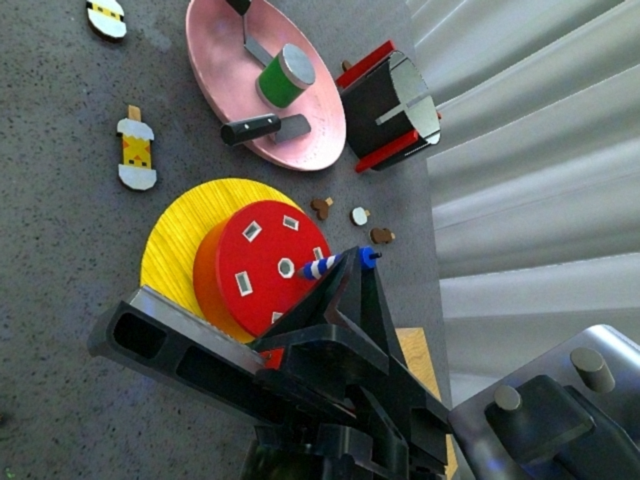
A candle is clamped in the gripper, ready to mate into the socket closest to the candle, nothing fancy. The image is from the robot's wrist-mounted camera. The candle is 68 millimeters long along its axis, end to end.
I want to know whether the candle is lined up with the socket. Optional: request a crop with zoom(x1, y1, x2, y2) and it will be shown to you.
zoom(240, 220, 340, 320)
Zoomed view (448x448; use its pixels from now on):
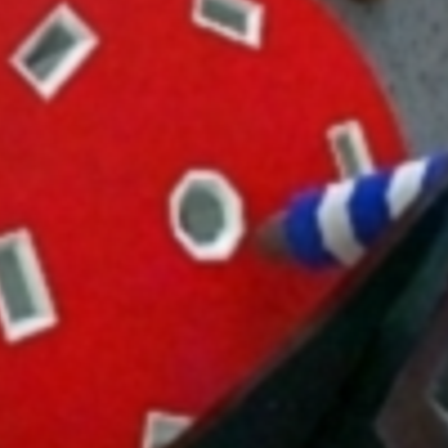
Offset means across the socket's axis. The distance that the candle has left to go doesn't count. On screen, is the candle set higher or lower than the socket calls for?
lower
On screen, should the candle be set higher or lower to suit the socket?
higher
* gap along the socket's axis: 9 mm
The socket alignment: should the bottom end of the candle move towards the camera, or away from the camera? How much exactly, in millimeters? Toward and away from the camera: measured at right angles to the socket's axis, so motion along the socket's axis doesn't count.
towards, 3 mm
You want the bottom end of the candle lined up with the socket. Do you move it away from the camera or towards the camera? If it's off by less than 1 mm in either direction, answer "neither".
towards
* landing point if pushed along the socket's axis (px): x=230, y=252
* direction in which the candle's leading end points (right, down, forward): [-0.70, 0.24, 0.68]
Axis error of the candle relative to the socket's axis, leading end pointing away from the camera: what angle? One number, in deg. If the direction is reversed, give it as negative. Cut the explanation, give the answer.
0
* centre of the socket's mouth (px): x=208, y=215
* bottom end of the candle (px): x=265, y=243
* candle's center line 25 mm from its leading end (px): x=378, y=216
